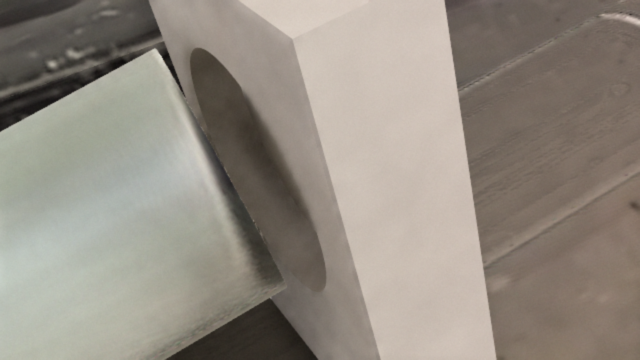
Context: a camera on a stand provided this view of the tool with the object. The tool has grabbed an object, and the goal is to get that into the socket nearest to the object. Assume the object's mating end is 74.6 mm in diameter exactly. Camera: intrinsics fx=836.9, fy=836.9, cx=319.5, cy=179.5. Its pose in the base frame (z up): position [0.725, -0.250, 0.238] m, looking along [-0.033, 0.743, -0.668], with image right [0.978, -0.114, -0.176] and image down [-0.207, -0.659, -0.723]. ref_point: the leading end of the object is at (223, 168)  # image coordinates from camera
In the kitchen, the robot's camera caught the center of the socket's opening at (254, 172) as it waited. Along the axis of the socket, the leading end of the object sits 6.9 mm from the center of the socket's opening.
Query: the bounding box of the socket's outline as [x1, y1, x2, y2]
[190, 47, 326, 291]

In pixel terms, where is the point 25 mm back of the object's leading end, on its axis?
(143, 213)

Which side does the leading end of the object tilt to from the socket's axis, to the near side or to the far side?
Near side

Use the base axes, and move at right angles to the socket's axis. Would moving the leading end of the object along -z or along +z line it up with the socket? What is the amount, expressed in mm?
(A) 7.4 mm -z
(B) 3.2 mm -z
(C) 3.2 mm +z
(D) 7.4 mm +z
B

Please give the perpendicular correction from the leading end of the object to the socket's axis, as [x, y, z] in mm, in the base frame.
[1.7, -3.8, -3.2]

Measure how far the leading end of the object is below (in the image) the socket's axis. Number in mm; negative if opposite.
-5.1

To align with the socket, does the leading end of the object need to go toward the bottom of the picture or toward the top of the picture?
Down

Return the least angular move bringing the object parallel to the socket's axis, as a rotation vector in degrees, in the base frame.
[-3, 6, 5]

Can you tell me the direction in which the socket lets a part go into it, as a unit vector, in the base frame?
[0.92, 0.40, 0.00]

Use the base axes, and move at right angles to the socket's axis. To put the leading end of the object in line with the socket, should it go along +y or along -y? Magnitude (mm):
-y, 3.8 mm

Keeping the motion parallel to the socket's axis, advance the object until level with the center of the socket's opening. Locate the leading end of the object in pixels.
(245, 156)

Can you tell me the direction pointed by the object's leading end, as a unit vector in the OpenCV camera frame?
[0.86, -0.49, 0.12]

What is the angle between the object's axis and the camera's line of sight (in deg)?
88°

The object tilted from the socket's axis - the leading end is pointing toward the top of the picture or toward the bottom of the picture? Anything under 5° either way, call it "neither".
neither

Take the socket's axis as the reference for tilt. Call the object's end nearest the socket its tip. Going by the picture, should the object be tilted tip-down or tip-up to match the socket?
tip-down

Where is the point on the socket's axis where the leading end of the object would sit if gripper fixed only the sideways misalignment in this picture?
(233, 184)
